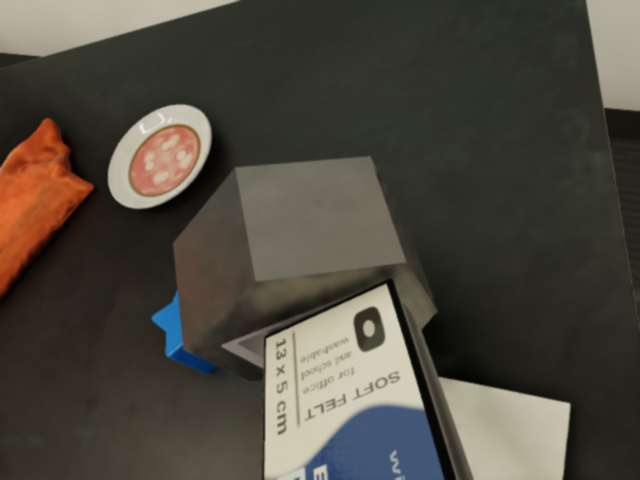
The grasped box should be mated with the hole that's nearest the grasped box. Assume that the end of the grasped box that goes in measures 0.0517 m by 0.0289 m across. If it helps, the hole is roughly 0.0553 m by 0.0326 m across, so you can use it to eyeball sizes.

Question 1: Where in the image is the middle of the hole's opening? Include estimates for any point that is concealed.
(317, 331)

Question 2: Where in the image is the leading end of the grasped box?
(343, 332)

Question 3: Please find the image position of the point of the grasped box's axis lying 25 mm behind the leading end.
(351, 381)

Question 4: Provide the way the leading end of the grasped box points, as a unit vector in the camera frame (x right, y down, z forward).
[-0.08, -0.51, 0.86]

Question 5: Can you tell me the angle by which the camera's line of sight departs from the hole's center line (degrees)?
67

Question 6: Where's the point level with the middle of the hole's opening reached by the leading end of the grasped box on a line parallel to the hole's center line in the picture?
(337, 312)

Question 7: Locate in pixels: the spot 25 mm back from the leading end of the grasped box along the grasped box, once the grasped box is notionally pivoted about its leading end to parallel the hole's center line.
(360, 398)

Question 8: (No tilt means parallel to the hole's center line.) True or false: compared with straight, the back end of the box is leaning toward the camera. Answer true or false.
true

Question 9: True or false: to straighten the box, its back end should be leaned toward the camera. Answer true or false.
false

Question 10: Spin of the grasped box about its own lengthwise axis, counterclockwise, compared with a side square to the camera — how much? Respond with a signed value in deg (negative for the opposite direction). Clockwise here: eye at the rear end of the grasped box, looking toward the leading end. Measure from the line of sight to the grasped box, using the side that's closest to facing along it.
18

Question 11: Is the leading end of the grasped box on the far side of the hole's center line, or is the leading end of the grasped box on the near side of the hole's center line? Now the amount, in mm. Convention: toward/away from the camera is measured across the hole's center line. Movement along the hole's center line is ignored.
12.7 mm to the near side

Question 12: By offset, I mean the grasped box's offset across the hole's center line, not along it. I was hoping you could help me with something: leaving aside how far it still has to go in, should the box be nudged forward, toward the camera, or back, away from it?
back

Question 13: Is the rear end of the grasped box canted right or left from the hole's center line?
left

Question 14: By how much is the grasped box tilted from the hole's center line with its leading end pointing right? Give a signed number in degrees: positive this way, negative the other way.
4

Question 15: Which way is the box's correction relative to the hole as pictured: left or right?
Left

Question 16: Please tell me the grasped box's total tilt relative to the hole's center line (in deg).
28
